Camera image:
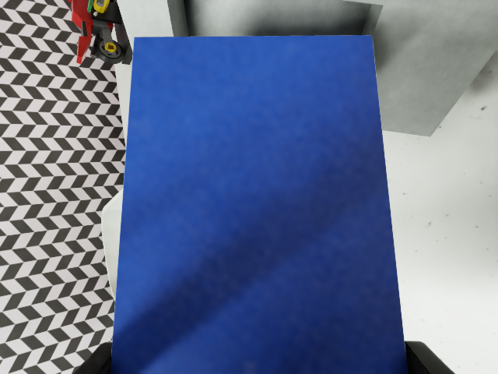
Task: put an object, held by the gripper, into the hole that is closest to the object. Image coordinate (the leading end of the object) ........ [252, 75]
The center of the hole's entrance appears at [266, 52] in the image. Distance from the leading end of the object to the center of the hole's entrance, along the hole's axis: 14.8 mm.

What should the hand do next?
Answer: Tilt the object's back end 12.2 deg left and 17.6 deg to the near side, pivoting on its leading end. Shift the object 0.003 m right. Then push it straight in.

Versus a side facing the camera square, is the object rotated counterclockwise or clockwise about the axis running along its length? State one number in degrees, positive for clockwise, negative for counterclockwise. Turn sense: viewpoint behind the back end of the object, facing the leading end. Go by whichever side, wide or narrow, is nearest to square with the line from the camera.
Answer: 1.3

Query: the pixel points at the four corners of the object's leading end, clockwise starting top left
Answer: [133, 36], [372, 34], [334, 103], [168, 104]

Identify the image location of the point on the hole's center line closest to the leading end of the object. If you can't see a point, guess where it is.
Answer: [260, 77]

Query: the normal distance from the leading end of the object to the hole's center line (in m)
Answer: 0.003 m
